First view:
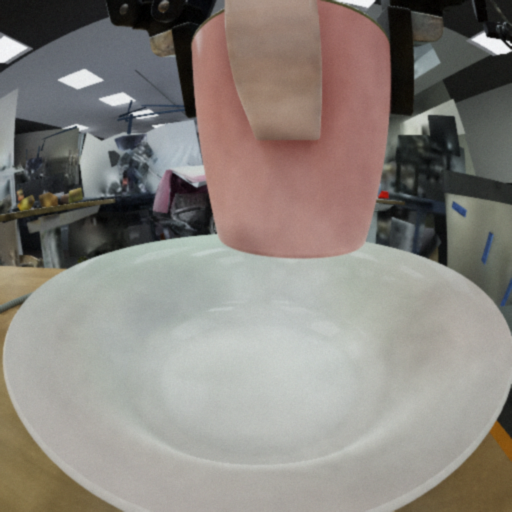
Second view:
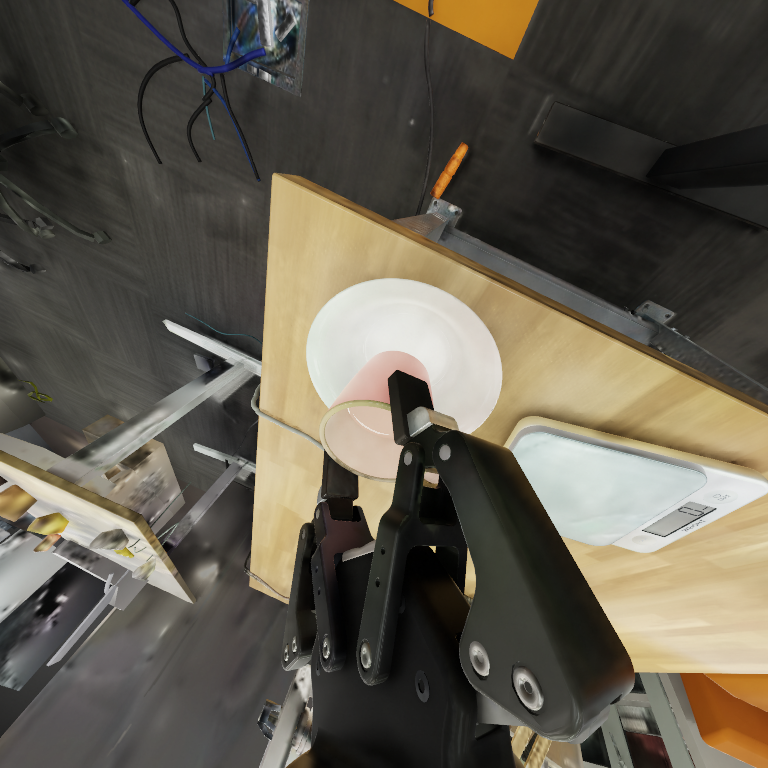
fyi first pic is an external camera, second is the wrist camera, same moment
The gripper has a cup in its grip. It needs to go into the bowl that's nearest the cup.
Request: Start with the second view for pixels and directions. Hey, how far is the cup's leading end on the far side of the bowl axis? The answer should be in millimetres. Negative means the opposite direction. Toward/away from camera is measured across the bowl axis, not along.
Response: -11.3
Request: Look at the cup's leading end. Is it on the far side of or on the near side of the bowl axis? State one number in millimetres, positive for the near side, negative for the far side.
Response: +11.3
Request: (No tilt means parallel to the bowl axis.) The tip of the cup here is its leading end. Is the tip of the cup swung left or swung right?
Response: It's swung left.
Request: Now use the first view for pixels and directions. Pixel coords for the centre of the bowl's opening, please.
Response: (258, 269)
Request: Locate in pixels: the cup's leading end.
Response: (291, 238)
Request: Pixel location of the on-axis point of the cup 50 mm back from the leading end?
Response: (292, 91)
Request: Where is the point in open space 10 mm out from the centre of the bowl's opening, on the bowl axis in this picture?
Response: (258, 240)
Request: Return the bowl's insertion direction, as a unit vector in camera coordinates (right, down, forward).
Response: [0.00, 0.97, 0.25]
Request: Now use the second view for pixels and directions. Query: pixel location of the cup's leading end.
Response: (396, 378)
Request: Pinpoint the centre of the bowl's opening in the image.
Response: (395, 381)
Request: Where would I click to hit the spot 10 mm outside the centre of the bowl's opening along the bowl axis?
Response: (392, 388)
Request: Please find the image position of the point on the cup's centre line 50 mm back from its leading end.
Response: (381, 426)
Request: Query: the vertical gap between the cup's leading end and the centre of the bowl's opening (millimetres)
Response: 10.8 mm
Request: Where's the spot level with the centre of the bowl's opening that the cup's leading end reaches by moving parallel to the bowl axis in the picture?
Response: (399, 370)
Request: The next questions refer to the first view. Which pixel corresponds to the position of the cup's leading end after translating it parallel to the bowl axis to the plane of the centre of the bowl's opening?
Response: (290, 268)
